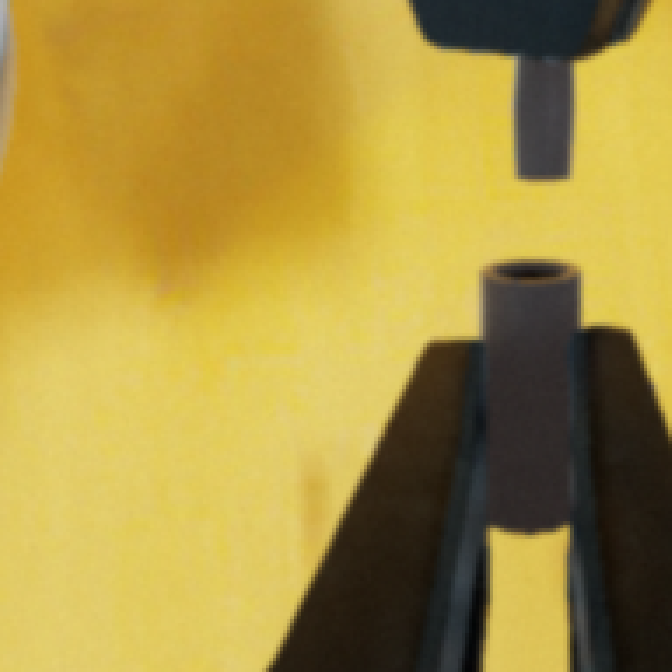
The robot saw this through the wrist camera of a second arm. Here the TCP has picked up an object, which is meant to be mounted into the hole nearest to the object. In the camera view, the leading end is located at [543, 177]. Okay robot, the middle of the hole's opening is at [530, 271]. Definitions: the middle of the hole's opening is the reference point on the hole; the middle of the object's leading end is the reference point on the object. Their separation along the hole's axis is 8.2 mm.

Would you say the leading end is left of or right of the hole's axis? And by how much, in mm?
Right, 1 mm

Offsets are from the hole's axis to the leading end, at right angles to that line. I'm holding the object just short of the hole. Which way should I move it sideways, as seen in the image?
Left.
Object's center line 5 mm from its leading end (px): [544, 115]
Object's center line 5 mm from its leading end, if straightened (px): [544, 115]
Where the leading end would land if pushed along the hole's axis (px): [541, 278]
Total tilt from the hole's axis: 1°
